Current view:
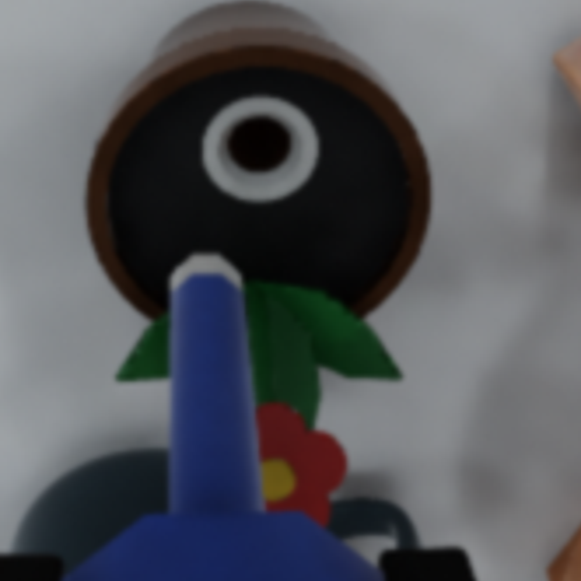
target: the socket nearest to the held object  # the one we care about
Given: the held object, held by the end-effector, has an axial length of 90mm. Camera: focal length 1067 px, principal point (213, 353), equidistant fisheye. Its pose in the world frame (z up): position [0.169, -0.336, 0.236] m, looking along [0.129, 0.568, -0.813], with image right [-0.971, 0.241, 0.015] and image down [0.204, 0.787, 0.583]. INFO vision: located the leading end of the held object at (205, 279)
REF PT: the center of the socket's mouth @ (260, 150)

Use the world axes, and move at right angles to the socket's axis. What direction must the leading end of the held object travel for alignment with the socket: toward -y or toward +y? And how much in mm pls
6.9 mm +y
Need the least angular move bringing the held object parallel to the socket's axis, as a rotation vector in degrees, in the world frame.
[-1, 1, 0]
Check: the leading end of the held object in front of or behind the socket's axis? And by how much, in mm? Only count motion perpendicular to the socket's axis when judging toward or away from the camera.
5.2 mm in front
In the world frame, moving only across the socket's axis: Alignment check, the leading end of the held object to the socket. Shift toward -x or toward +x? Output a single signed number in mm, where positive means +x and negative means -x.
-9.5
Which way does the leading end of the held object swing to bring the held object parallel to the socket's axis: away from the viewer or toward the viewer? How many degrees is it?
1° toward
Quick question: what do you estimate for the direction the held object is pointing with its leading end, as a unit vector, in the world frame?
[0.02, 0.01, -1.00]
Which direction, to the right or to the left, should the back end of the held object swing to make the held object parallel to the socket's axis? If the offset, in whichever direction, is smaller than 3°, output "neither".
neither
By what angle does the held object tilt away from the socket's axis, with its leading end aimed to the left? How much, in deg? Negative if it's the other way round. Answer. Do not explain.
1
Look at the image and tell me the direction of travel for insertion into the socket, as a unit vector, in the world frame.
[0.00, 0.00, -1.00]
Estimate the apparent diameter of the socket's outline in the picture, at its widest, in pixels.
79
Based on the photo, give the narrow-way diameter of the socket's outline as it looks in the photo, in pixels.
71
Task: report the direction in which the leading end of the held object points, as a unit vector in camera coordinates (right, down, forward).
[-0.03, -0.57, 0.82]
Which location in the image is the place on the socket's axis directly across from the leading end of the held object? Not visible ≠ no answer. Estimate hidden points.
(279, 304)
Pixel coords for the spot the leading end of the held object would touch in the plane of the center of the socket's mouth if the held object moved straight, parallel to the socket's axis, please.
(203, 129)
